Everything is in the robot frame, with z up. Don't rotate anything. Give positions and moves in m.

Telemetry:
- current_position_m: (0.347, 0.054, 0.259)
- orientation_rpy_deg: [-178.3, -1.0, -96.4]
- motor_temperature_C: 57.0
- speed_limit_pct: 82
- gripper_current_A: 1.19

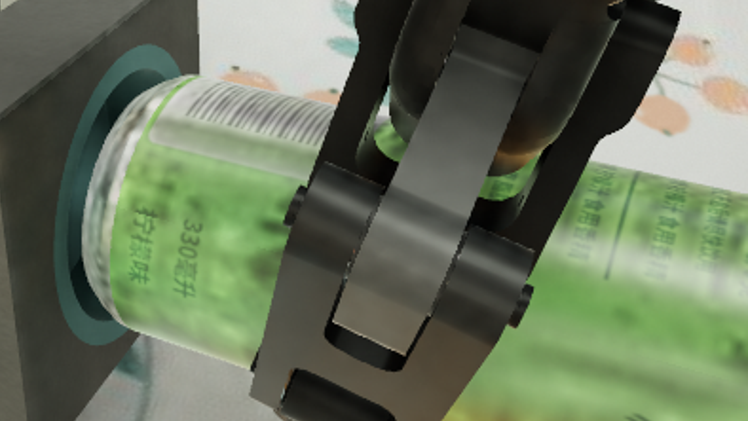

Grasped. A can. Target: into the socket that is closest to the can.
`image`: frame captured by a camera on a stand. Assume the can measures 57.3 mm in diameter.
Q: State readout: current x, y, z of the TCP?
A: (0.347, 0.054, 0.259)
